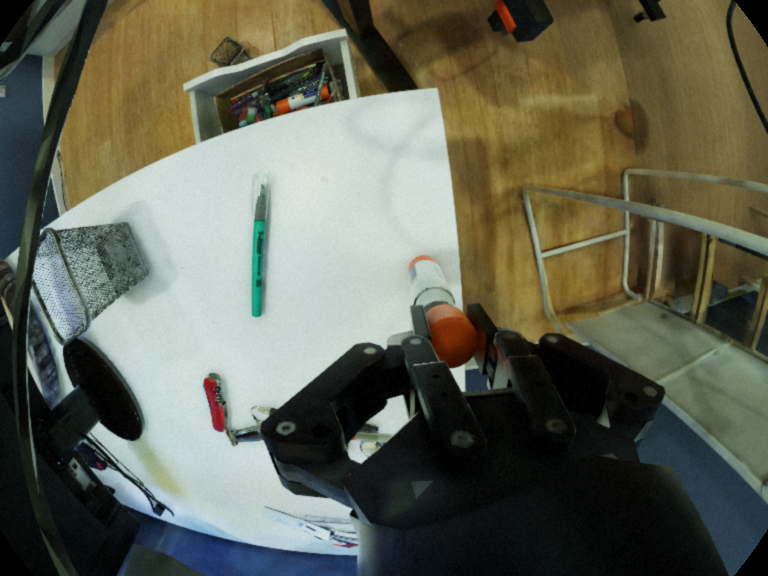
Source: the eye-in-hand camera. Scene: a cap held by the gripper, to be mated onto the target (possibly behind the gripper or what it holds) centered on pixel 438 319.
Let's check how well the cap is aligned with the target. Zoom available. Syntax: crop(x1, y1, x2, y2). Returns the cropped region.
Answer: crop(390, 260, 490, 360)
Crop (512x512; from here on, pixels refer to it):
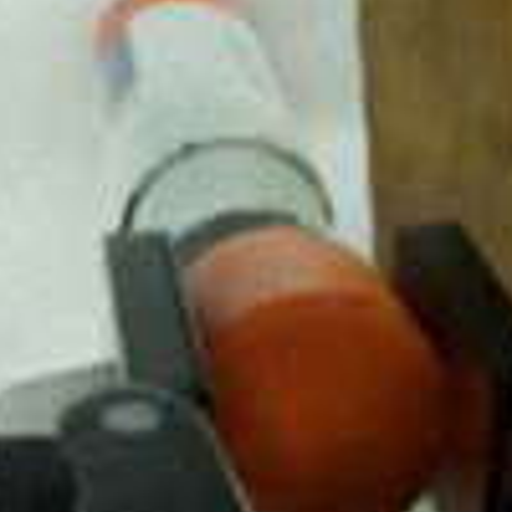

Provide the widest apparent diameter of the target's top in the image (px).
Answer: 212 px

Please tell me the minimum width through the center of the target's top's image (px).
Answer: 185 px

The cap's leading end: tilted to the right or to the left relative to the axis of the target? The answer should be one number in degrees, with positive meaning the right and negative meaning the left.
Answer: -3

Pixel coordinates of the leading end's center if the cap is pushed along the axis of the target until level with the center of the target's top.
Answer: (266, 320)

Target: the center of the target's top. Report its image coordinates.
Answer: (247, 306)

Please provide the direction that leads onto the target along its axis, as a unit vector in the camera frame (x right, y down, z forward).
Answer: [0.03, -0.35, 0.94]

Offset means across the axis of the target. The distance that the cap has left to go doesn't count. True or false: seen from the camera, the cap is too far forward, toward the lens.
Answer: False

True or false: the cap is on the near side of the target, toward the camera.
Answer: False

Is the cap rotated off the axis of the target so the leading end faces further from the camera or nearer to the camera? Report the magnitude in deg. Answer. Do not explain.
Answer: Further, 9°

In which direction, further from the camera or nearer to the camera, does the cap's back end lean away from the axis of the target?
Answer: Nearer

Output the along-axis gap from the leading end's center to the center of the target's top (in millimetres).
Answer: 6.7 mm

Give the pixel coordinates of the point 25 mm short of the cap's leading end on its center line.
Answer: (316, 429)

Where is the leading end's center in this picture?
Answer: (275, 348)

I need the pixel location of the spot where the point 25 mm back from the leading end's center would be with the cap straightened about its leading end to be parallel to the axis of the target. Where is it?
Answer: (311, 469)

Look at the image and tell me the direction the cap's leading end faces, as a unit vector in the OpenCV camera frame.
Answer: [0.03, -0.18, 0.98]

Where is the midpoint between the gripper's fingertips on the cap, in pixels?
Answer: (276, 313)
